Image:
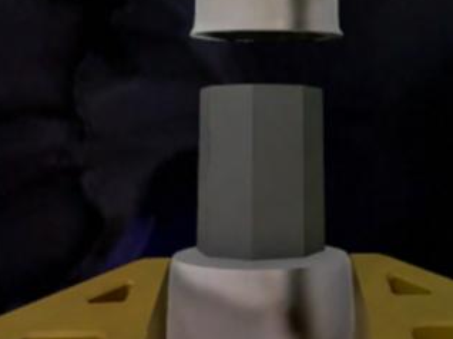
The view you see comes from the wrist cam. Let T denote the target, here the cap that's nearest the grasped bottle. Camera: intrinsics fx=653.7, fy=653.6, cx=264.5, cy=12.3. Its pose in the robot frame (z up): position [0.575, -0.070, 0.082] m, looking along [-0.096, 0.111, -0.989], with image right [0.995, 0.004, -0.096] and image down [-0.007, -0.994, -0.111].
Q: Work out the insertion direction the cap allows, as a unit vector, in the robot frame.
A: [0.00, 1.00, 0.00]
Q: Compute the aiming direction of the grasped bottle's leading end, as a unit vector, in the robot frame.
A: [-0.02, 1.00, -0.09]
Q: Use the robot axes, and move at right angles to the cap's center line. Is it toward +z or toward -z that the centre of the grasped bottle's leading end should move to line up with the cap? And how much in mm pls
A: 7.0 mm -z
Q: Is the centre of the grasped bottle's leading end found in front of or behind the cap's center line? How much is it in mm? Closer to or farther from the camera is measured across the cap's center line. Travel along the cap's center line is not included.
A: Can't tell exactly from this view: probably between 10.0 mm in front and 2.0 mm behind. I'd look again from closer, or from another side.
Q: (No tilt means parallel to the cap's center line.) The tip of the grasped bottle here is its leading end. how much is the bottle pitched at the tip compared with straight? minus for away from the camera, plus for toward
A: -5°
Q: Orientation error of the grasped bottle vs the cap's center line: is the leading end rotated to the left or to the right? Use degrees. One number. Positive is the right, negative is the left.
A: -1
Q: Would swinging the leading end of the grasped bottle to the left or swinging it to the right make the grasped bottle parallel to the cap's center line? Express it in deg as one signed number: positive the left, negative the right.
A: -1
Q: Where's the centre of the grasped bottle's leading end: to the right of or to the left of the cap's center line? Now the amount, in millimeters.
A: 0.9 mm left
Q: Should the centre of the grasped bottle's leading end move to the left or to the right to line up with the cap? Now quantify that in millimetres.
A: 0.9 mm right
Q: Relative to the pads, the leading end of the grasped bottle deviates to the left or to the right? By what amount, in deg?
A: 0°
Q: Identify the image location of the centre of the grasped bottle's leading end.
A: (260, 88)
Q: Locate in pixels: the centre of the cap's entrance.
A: (266, 36)
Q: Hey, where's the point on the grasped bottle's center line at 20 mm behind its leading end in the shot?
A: (261, 235)
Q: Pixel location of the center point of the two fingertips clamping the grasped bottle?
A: (262, 277)
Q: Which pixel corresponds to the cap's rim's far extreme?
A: (266, 40)
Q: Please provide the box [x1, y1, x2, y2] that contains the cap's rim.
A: [205, 31, 326, 40]
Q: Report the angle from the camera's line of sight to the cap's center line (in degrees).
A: 85
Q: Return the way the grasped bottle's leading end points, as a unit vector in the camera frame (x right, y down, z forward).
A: [-0.01, -0.98, 0.20]
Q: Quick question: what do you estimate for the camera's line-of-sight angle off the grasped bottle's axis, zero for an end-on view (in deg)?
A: 85
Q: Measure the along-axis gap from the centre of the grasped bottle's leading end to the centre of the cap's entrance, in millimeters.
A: 8.0
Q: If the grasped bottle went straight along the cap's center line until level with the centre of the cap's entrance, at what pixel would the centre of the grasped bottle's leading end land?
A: (261, 32)
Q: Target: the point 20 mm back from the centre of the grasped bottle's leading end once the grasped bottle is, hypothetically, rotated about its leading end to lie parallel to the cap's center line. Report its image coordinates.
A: (260, 233)
